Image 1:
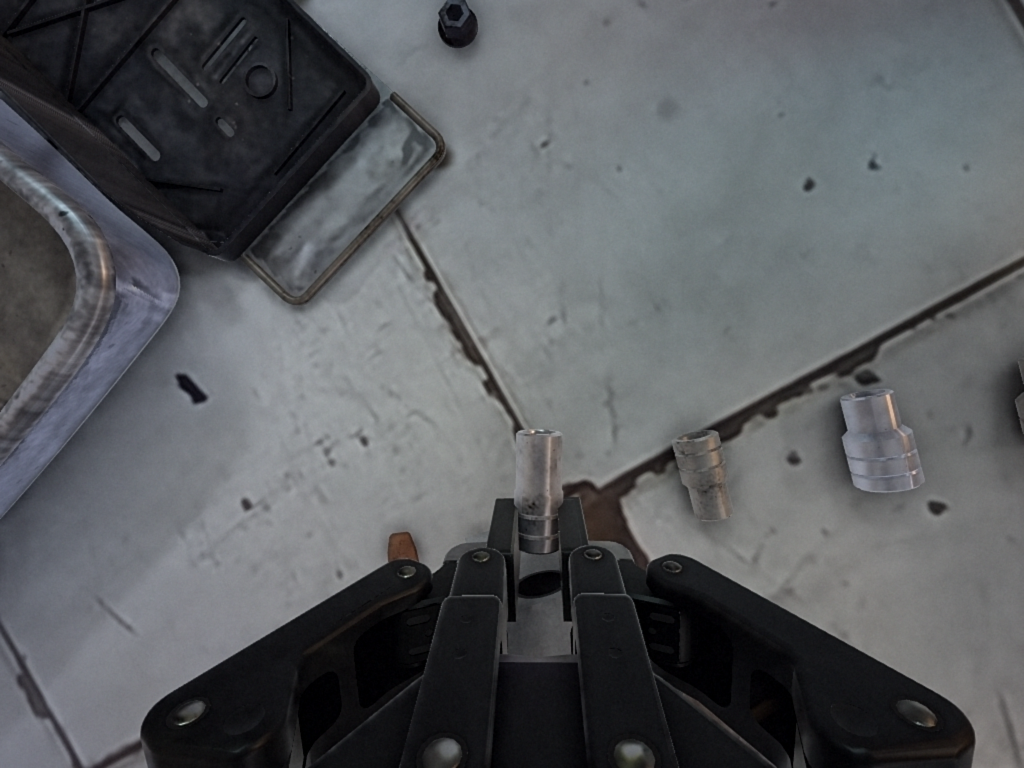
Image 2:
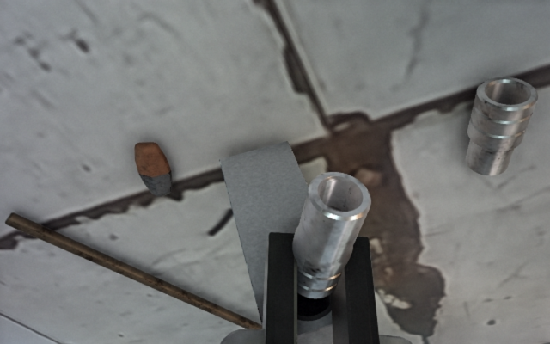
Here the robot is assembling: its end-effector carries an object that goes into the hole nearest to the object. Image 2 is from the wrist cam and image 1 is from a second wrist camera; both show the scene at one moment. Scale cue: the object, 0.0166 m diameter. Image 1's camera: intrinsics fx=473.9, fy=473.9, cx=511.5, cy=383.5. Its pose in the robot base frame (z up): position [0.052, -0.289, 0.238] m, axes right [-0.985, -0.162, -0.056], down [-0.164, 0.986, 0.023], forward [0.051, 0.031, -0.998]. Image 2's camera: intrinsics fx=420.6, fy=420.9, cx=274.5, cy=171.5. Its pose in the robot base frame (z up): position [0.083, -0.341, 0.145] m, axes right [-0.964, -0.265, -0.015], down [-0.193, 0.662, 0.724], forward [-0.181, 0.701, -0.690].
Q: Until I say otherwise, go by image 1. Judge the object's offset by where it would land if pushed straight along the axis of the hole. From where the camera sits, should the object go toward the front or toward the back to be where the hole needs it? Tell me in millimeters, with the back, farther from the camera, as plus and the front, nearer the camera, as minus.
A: +1.6 mm

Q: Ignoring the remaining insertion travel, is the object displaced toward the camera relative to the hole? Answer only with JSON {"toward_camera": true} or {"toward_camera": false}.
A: {"toward_camera": true}
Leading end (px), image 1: x=538, y=546
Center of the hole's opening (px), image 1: x=540, y=583
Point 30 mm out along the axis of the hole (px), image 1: x=521, y=498
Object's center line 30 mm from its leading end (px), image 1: x=539, y=458
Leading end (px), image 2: x=311, y=274
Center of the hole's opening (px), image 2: x=307, y=291
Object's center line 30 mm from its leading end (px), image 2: x=332, y=216
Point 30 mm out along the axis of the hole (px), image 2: x=301, y=240
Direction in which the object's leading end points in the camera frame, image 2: [-0.11, 0.68, 0.72]
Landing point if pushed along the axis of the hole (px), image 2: x=313, y=295
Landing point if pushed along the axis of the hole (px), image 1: x=546, y=584
